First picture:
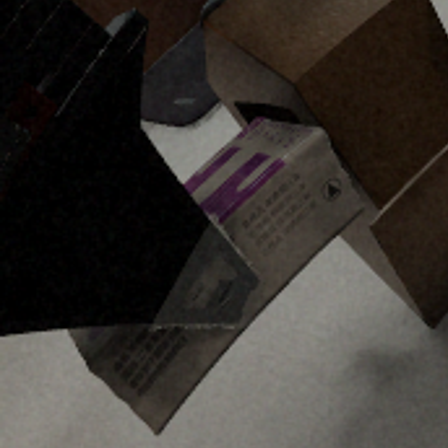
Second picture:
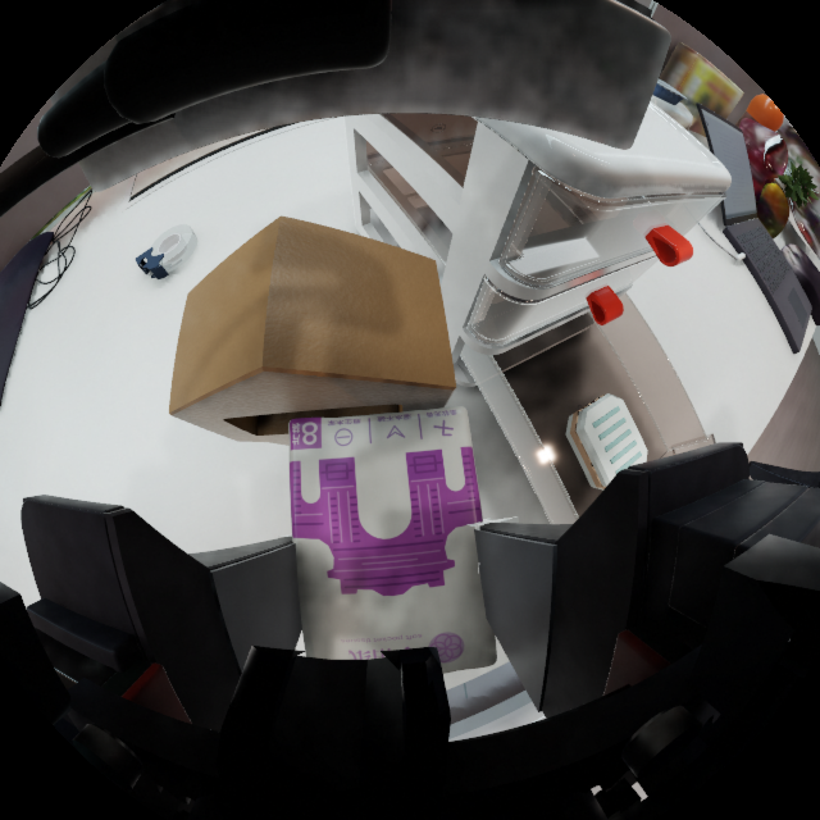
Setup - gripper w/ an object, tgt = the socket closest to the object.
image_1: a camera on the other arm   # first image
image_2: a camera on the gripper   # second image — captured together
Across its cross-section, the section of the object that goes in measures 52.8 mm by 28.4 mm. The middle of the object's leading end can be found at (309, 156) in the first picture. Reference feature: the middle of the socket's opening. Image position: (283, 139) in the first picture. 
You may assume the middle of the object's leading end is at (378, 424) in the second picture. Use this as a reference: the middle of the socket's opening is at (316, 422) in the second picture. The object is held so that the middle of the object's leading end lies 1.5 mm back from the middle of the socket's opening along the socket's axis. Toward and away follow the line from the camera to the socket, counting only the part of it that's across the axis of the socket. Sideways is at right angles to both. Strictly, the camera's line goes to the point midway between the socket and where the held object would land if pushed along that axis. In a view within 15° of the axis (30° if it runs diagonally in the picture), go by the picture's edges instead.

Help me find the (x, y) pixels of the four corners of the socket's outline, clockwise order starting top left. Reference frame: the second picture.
(218, 418), (403, 402), (401, 424), (256, 436)
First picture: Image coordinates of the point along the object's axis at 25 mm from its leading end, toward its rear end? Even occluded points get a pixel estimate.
(238, 221)
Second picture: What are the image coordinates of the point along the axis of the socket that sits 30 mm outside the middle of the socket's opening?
(322, 519)
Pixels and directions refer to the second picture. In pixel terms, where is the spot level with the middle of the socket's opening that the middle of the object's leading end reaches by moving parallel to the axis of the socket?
(378, 419)
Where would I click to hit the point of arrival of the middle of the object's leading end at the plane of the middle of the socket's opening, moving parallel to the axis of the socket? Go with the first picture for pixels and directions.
(313, 152)
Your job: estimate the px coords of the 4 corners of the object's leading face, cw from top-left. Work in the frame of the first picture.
(257, 113), (325, 124), (370, 207), (297, 183)
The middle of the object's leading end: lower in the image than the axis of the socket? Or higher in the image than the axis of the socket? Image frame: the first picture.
lower
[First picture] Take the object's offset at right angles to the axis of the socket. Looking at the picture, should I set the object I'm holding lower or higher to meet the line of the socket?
higher
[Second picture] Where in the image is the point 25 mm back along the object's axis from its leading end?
(385, 503)
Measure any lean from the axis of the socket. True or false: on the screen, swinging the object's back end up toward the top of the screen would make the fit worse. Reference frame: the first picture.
True
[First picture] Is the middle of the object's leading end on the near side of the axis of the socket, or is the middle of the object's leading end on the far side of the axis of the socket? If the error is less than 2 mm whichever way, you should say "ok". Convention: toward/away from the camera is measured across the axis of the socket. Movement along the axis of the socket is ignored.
near side
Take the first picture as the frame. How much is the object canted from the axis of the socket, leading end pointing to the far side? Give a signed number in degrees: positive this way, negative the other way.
2
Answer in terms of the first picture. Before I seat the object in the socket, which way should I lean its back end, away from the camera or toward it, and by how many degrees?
Away from the camera, by 2 degrees.
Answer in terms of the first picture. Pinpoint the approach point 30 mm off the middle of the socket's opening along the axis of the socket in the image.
(208, 220)
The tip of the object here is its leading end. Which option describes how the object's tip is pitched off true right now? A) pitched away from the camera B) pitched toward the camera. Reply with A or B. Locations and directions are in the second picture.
A
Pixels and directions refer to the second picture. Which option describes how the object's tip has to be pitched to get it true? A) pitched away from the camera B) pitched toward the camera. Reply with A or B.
B
